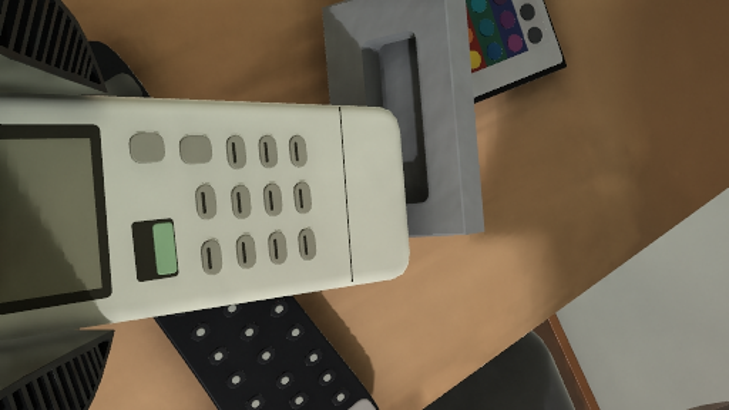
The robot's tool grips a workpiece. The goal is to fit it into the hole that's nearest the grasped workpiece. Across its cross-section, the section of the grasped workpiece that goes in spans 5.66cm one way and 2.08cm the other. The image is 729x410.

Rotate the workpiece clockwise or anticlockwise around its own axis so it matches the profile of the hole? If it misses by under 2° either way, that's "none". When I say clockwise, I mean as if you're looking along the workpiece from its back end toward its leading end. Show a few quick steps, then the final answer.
Across its leading end, its midline runs from x=382, y=121 to x=394, y=264
Matched to the hole, that would run from x=382, y=121 to x=393, y=264
So it's rolled about 0°
Answer: none

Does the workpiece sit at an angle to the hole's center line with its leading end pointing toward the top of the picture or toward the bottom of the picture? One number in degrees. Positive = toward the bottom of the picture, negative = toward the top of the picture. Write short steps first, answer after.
Leading end at x=388, y=193
50 mm back along its center line: x=263, y=201
If it were straight, that would be at x=289, y=199
The difference has a component of 3.0 px toward the bottom of the picture
At about 3.42 px/mm, that's 3.0 / 3.42 = 0.9 mm
Its back end leans asin(0.9 / 50) = 1° that way, so its leading end points toward the top of the picture
Answer: -1

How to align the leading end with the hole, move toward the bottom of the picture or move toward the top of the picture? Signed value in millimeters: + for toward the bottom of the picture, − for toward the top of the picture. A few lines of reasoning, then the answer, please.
Leading end at x=388, y=193, hole at x=394, y=120
Gap along the axis ≈ 4.3 mm
Pushed straight in, it lands at x=395, y=192
Its miss has a component of 72.5 px toward the bottom of the picture
Scale that way ≈ 2.9 px/mm
Offset = 72.5 / 2.9 = 25.0 mm
Answer: -25.0

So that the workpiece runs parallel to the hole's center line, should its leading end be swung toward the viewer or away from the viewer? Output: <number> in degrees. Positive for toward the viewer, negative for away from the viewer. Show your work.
If it were straight, the workpiece would be seen about 34° from end-on
It's seen about 48° from end-on
Its back end leans 48 - 34 = 14° away from the viewer, so its leading end points toward the viewer
Answer: -14

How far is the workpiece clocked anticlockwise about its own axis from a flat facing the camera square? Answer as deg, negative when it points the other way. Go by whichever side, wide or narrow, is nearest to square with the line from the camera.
2

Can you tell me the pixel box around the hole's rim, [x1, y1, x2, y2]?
[360, 28, 429, 206]

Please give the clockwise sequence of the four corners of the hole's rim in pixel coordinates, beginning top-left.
x=360, y=42, x=415, y=28, x=429, y=202, x=374, y=206

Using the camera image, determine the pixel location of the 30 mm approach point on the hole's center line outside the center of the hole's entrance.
x=340, y=116

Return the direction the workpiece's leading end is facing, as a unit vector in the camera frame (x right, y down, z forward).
[0.76, -0.06, 0.64]

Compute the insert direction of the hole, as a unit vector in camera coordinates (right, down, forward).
[0.59, -0.05, 0.81]

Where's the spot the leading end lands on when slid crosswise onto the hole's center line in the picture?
x=387, y=119

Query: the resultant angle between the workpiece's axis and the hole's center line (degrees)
14
